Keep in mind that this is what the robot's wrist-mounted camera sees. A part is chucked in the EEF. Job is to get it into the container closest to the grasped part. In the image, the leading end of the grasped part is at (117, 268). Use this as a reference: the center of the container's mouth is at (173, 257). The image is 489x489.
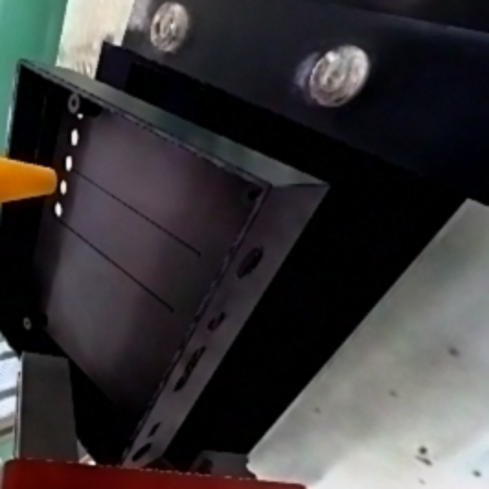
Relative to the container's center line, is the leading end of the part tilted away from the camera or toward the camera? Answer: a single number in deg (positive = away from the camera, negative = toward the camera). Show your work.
If it were straight, the part would be seen about 46° from end-on
It's seen about 46° from end-on
Its back end leans 46 - 46 = 0°
So: 0
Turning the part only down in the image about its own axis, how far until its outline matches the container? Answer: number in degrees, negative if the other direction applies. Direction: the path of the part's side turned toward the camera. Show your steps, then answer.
Across its leading end, its midline runs from (82, 369) to (171, 113)
Matched to the container, that would run from (81, 369) to (172, 113)
So it's rolled about 0°
So: 0
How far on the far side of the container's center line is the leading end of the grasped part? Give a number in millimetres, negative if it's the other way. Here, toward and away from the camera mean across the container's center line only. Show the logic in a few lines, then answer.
Leading end at (117, 268), container at (173, 257)
Gap along the axis ≈ 25.8 mm
Pushed straight in, it lands at (161, 262)
Its miss has a component of 12.6 px away from the camera
Scale that way ≈ 1.92 px/mm
Offset = 12.6 / 1.92 = 6.6 mm
So: 6.6
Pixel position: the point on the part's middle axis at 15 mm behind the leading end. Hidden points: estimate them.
(87, 273)
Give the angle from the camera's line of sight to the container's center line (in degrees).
39
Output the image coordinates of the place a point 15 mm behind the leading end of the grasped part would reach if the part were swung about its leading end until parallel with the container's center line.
(87, 273)
